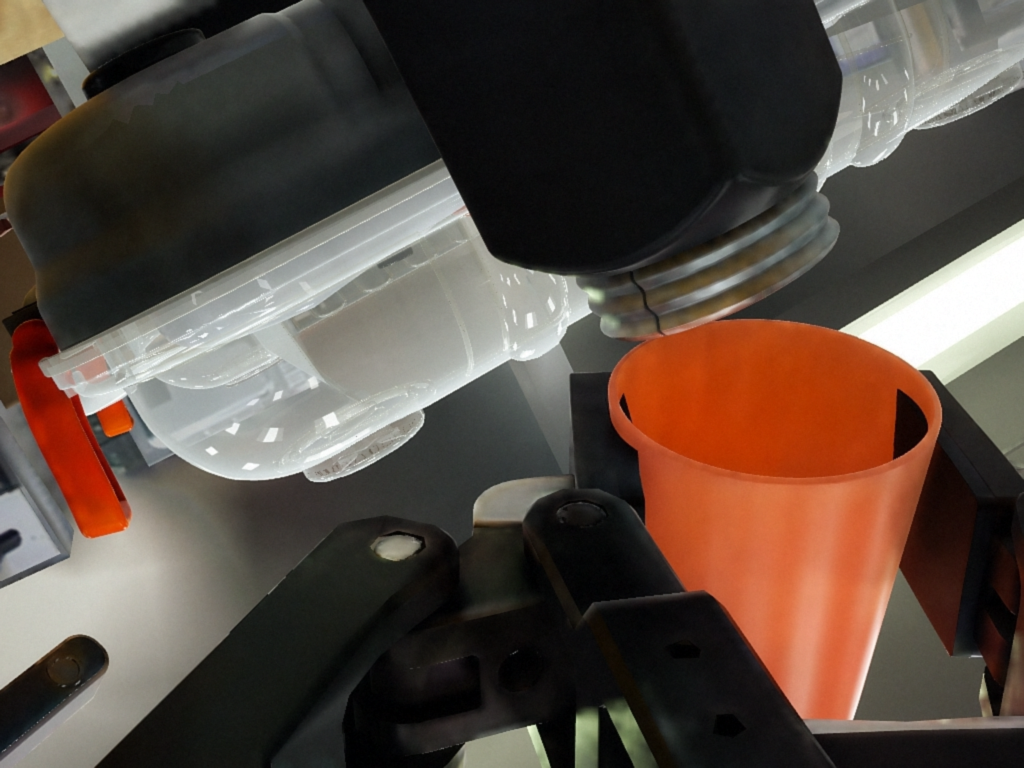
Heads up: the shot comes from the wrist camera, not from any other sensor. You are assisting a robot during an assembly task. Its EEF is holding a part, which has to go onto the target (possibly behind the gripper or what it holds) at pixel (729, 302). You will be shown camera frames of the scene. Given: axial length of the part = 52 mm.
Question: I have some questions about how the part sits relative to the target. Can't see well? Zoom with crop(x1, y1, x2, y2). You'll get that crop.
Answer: crop(404, 148, 1024, 768)
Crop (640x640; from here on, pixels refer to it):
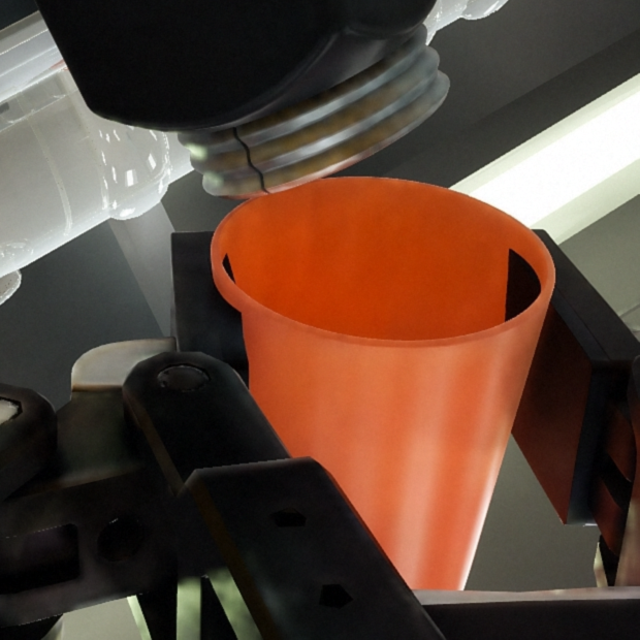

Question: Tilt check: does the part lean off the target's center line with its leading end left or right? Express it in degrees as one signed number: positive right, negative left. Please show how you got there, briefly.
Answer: Leading end at (379, 247)
30 mm back along its center line: (362, 447)
If it were straight, that would be at (472, 457)
The difference has a component of 98.8 px left
At about 7.91 px/mm, that's 98.8 / 7.91 = 12.5 mm
Its rear end leans asin(12.5 / 30) = 25° that way, so its leading end points right
Final answer: 25

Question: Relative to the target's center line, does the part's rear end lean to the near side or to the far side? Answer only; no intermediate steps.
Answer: Far side
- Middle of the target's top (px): (335, 159)
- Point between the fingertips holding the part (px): (349, 292)
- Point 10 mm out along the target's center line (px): (368, 234)
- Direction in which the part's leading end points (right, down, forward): [-0.03, -0.88, -0.48]
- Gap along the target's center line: 12.1 mm
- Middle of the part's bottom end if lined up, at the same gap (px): (375, 249)
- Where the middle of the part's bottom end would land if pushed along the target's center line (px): (340, 157)
